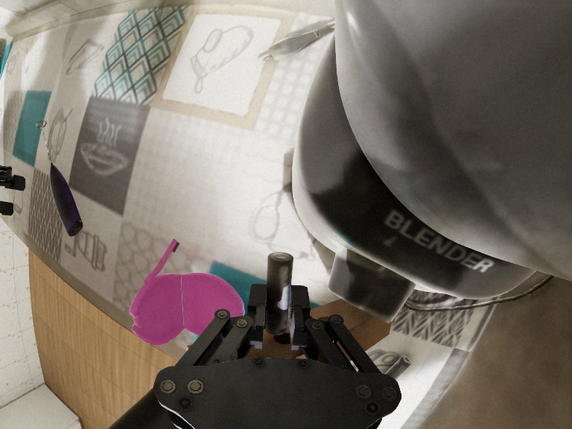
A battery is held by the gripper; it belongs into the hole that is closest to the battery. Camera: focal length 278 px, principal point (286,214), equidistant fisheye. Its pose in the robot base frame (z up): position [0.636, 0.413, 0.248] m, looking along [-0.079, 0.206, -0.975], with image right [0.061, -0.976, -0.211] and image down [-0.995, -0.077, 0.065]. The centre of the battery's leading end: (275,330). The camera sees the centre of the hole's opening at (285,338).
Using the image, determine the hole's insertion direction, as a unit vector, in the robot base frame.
[-1.00, 0.00, 0.00]
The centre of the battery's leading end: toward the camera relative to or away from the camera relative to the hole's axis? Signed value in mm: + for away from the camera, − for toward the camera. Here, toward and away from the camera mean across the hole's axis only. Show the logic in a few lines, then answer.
Leading end at (275,330), hole at (285,338)
Gap along the axis ≈ 6.6 mm
Pushed straight in, it lands at (274,339)
Its miss has a component of 1.8 px toward the camera
Scale that way ≈ 0.81 px/mm
Offset = 1.8 / 0.81 = 2.2 mm
Final answer: -2.2
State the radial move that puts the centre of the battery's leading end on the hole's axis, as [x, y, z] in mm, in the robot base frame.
[0.0, -5.5, -3.4]
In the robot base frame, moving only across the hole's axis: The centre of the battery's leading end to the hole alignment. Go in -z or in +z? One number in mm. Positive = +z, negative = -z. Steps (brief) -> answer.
Move right ≈ 6.1 mm, along [0.00, -0.98, -0.20]
Move away from the camera ≈ 2.3 mm, along [0.00, 0.20, -0.98]
z: 6.1 × -0.2 + 2.3 × -0.98 = -3.5 mm
Final answer: -3.5
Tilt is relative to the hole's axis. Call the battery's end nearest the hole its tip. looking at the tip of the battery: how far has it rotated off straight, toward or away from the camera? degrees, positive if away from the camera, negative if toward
+9°
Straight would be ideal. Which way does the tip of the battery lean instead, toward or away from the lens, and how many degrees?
Away from the lens, 9°
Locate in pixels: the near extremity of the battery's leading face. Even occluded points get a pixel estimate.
(274,336)
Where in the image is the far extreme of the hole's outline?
(285,332)
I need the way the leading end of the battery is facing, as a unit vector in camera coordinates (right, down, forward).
[-0.07, 0.97, 0.24]
